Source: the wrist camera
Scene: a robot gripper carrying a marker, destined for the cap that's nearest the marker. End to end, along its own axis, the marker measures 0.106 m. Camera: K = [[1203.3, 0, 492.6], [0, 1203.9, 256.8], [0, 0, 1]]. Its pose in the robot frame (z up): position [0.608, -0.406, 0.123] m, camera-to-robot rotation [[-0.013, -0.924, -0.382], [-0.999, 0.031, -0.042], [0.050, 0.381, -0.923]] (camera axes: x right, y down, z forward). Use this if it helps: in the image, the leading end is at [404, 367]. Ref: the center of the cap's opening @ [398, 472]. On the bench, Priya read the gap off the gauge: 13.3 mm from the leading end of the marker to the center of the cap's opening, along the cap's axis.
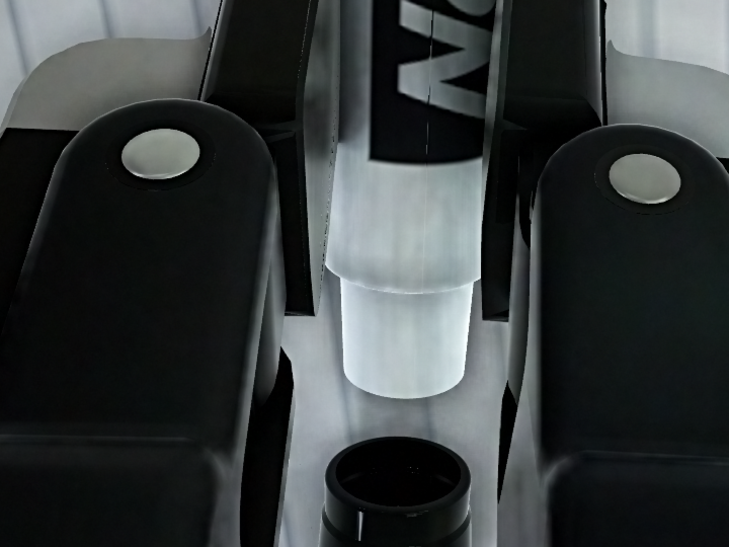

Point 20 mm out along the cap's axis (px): [405, 299]
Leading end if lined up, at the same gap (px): [403, 359]
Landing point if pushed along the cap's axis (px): [399, 481]

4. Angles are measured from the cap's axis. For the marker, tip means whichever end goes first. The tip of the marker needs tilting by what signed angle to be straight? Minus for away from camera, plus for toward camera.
+1.6°

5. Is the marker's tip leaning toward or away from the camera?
It's leaning away from the camera.

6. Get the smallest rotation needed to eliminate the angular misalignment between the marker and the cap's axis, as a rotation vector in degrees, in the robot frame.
[0, 2, 0]

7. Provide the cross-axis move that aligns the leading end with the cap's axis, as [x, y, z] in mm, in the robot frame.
[0.0, 0.2, -1.7]

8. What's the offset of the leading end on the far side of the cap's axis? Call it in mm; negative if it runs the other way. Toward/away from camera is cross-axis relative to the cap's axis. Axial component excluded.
-1.7

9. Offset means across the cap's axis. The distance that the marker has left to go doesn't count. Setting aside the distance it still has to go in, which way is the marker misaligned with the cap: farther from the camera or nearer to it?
Nearer

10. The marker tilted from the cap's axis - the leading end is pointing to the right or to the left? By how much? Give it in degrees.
Right, 0.3 degrees

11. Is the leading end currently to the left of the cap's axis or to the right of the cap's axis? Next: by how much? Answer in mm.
Right, 0.2 mm
